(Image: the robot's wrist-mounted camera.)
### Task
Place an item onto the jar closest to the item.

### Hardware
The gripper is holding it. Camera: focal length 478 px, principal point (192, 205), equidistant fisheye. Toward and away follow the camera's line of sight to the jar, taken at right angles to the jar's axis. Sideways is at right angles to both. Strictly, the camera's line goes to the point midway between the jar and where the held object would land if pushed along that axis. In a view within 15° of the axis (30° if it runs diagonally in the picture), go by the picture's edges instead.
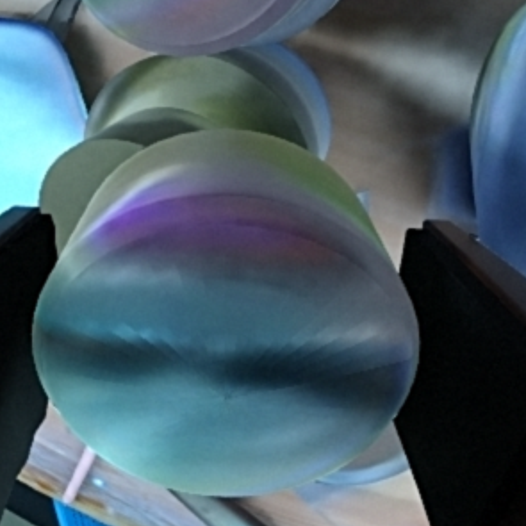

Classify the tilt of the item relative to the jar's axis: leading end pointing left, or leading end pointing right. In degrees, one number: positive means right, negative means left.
-12.1

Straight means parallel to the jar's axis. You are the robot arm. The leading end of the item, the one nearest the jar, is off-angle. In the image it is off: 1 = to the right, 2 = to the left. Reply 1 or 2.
2

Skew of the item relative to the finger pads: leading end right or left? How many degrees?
0.3 deg left

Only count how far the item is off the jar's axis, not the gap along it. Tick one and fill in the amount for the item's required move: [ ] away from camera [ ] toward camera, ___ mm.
Away from camera, 10.4 mm

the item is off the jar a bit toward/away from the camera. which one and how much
toward, 10.4 mm

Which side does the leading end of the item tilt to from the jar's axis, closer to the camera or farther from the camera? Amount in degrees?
9.8 deg farther

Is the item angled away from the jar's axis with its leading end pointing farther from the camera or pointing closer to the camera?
farther

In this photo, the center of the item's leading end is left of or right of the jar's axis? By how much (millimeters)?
17.4 mm right

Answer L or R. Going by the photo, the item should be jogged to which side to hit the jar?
L

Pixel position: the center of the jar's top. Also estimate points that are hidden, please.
(127, 241)

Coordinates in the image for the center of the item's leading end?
(226, 286)

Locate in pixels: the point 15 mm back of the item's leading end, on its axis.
(224, 353)

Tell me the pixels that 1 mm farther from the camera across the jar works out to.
4.3

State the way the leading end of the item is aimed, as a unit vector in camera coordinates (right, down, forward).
[0.08, -0.41, 0.91]

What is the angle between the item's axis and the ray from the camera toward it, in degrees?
34.1

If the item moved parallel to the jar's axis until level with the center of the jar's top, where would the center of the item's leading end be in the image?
(239, 261)

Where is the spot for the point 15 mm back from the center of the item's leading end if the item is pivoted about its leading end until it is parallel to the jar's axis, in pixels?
(193, 352)
